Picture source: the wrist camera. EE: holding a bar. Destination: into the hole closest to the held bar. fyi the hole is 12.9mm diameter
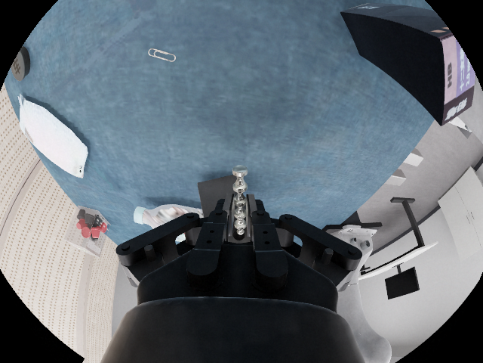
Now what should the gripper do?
Swing the bar's rear end 15° towards the camera, pivoting on its leading end. Shift the bar 2 mm left and 2 mm towards the camera. Then slide it straight in.
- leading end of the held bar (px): [240, 232]
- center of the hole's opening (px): [239, 234]
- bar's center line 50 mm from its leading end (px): [240, 196]
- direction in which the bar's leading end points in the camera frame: [0.00, 0.82, 0.57]
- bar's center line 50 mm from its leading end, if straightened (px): [240, 208]
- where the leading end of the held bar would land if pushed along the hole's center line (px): [240, 233]
